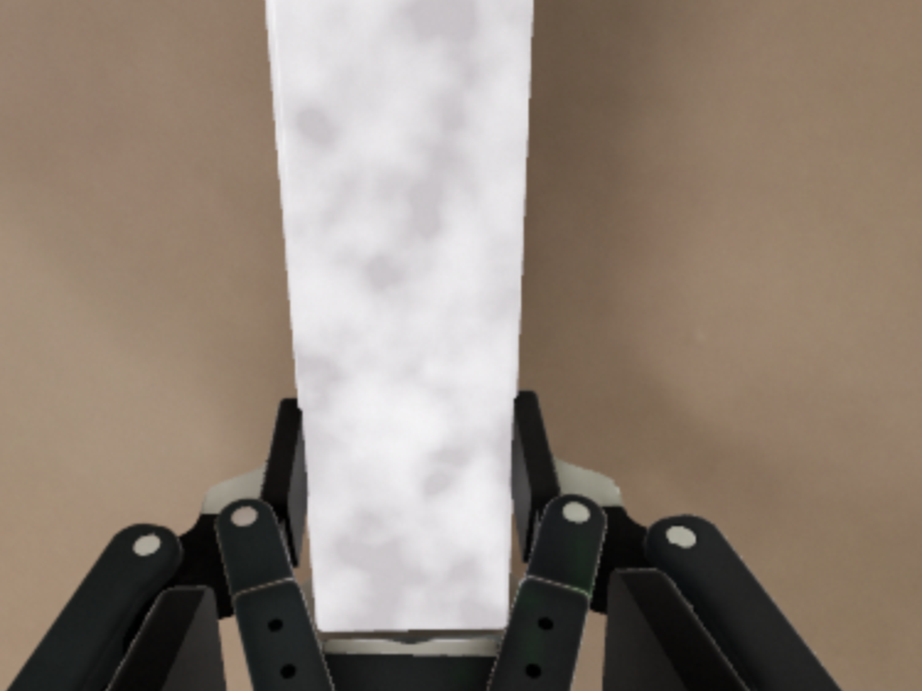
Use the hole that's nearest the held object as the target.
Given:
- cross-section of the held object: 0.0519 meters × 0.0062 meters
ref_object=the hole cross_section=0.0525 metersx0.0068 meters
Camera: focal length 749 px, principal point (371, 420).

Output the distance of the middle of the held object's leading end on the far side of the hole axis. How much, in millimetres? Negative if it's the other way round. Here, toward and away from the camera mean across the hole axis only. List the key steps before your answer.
Leading end at (411, 625), hole at (412, 646)
Gap along the axis ≈ 8.5 mm
Pushed straight in, it lands at (412, 646)
Its miss has a component of 0.3 px to the far side
Scale that way ≈ 2.83 px/mm
Offset = 0.3 / 2.83 = 0.1 mm
Answer: +0.1
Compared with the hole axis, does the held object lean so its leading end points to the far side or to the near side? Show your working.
If it were straight, the held object would be seen about 42° from end-on
It's seen about 51° from end-on
Its rear end leans 51 - 42 = 9° to the far side, so its leading end points to the near side
Answer: near side
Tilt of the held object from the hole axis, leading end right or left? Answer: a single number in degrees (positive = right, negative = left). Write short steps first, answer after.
Leading end at (411, 625)
50 mm back along its center line: (408, 462)
If it were straight, that would be at (406, 480)
The difference has a component of 2.5 px right
At about 4.11 px/mm, that's 2.5 / 4.11 = 0.6 mm
Its rear end leans asin(0.6 / 50) = 1° that way, so its leading end points left
Answer: -1
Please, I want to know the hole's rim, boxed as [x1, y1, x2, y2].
[318, 634, 508, 659]
